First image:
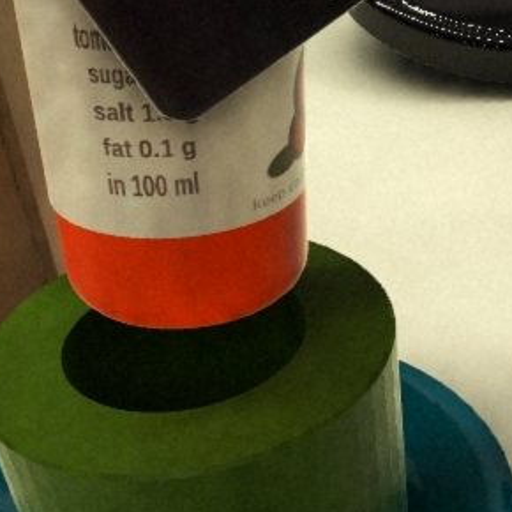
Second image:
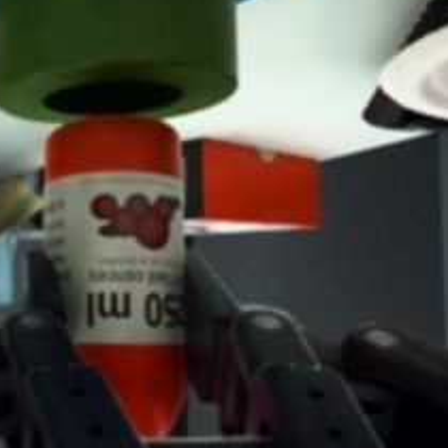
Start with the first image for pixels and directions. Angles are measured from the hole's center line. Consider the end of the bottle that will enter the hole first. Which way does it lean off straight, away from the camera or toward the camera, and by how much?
Toward the camera, 1.8°
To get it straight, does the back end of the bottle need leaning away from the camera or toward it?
Toward the camera
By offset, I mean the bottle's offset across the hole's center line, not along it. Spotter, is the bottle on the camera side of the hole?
No
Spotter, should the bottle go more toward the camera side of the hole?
Yes
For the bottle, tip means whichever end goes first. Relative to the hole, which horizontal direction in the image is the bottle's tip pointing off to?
Left
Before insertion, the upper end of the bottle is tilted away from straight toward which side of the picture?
Right
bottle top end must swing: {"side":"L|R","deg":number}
{"side":"L","deg":5.2}
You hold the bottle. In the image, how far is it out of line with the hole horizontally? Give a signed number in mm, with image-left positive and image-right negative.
-2.4 mm
